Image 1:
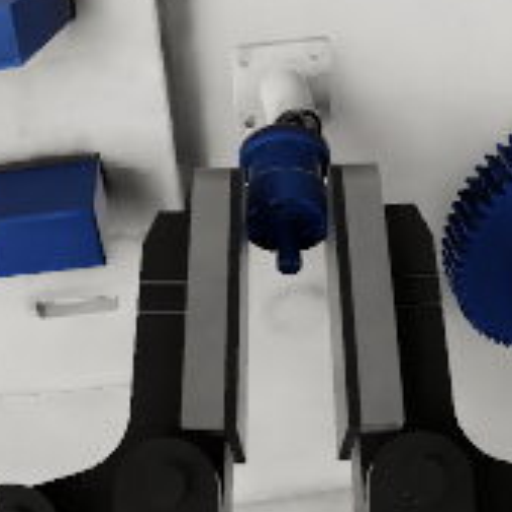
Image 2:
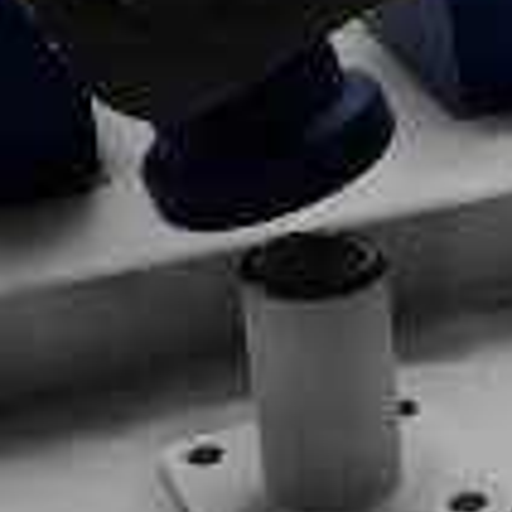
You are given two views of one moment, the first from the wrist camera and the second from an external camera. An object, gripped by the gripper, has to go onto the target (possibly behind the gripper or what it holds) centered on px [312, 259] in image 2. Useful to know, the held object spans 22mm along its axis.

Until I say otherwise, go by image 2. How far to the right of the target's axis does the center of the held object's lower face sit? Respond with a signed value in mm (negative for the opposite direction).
-1.3
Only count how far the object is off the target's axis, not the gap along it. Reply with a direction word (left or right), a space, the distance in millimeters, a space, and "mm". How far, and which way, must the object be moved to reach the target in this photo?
right 1.3 mm
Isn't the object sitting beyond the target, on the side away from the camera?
Yes
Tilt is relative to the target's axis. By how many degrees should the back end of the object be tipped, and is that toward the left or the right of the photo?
16°, toward the right.
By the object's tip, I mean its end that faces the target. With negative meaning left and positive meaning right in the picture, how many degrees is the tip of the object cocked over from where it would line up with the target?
16°
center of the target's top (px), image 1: (297, 132)
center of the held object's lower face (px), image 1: (284, 152)
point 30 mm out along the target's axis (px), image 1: (334, 251)
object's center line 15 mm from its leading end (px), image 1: (287, 229)
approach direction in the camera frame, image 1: [-0.12, -0.59, 0.80]
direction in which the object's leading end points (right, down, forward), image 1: [-0.01, -0.78, 0.62]
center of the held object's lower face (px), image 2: (280, 172)
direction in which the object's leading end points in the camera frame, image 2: [0.27, 0.85, 0.46]
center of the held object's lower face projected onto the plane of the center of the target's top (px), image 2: (287, 241)
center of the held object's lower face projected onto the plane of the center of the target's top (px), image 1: (279, 137)
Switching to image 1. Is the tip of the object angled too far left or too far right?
Too far right
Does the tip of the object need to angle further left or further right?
Further left
